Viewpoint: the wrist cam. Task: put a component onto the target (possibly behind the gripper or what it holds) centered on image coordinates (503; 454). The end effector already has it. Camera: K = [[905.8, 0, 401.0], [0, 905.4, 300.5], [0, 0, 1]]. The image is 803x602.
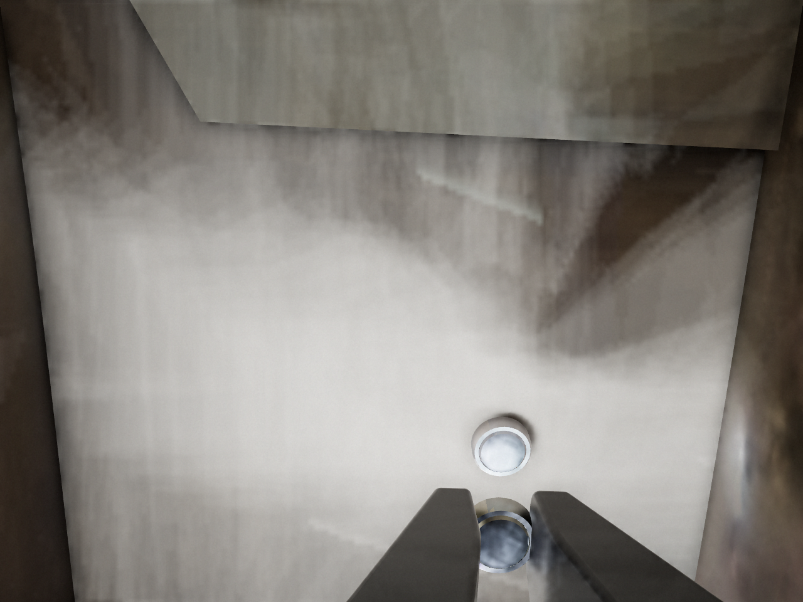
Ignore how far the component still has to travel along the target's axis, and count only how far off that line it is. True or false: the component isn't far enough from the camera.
True
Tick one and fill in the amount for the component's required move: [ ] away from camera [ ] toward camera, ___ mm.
Away from camera, 4.7 mm
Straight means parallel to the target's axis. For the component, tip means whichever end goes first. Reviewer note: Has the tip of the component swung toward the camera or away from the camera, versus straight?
The tip has swung 4° away from the camera.
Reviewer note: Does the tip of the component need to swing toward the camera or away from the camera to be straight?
The tip needs to swing 4° toward the camera.
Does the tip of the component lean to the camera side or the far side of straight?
It leans to the far side, by 4°.
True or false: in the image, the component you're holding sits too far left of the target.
True
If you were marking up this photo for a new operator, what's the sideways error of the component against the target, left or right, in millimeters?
Left, 2.9 mm
